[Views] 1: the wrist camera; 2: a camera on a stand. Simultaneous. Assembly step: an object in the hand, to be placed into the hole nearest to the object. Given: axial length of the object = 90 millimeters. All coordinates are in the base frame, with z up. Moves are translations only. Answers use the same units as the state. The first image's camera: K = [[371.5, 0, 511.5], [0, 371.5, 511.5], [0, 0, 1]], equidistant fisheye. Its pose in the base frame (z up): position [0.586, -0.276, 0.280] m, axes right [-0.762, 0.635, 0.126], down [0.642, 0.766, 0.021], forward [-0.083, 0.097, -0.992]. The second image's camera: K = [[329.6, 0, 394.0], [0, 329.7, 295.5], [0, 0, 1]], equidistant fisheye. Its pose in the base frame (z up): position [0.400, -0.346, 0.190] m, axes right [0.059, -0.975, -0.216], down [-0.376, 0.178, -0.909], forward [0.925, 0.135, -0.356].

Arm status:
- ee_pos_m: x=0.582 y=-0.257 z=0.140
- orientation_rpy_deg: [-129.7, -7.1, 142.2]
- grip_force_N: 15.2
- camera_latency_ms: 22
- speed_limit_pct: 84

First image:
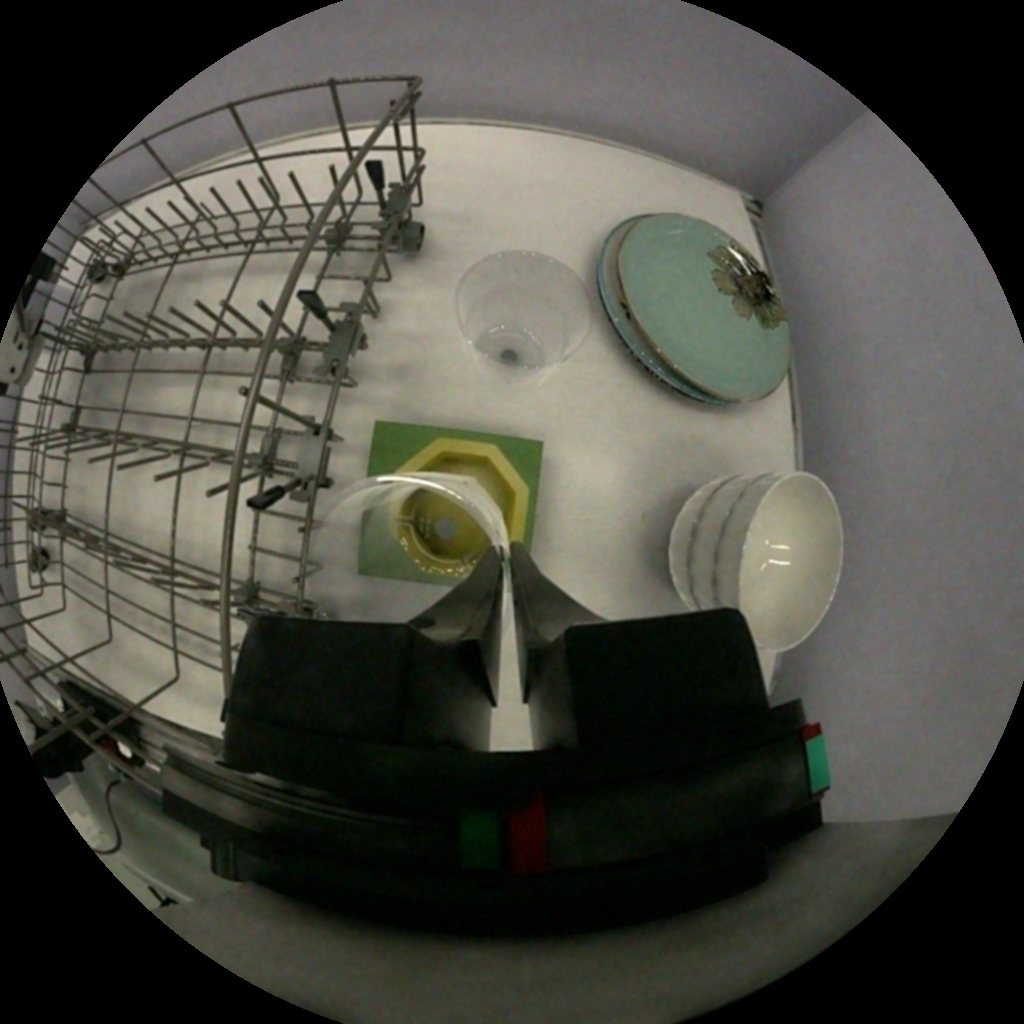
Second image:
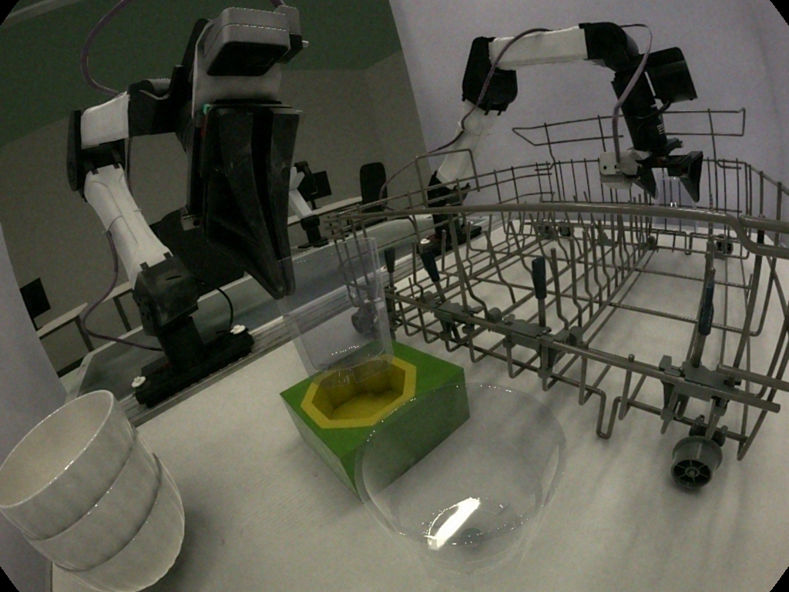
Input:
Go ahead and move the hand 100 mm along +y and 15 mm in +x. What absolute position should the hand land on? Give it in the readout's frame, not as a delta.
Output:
x=0.597 y=-0.157 z=0.140
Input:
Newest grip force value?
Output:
15.2 N
